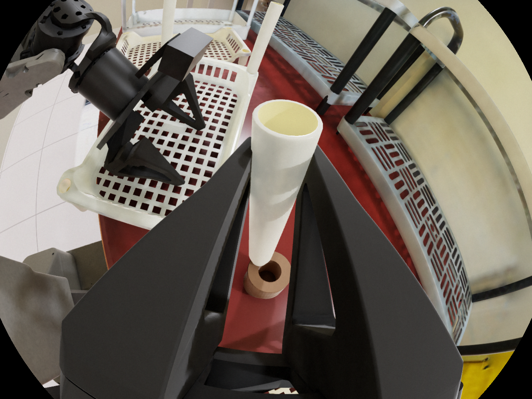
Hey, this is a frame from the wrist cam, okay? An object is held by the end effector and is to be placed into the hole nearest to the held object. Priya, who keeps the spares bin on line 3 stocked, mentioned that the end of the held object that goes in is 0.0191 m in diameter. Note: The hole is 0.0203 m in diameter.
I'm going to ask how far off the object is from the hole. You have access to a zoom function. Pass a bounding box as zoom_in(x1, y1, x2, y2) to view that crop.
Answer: zoom_in(230, 200, 330, 300)
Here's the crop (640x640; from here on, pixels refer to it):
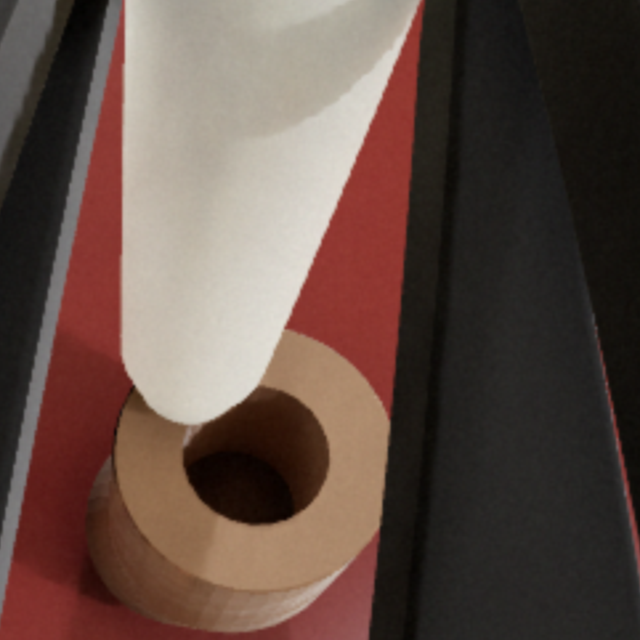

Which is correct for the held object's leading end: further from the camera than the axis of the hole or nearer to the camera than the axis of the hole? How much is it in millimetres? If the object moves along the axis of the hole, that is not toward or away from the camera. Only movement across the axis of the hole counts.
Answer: Further, 7.9 mm

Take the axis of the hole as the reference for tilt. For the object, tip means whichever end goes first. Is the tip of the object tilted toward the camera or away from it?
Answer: away

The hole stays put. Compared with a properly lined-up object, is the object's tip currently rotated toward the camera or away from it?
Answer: The tip is rotated 5° away from the camera.

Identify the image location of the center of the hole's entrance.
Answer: [256, 454]

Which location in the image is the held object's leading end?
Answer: [189, 372]

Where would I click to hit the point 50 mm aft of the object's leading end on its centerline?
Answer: [215, 247]

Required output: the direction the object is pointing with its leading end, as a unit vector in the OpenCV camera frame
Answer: [-0.08, 0.53, 0.85]

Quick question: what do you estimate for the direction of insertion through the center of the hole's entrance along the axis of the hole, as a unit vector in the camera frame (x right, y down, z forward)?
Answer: [-0.10, 0.59, 0.80]

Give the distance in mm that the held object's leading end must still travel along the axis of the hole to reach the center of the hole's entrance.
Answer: 2.1 mm

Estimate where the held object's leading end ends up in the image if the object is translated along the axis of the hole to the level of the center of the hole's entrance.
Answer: [188, 377]

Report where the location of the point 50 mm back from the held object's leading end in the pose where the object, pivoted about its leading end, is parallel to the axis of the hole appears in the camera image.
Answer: [224, 210]
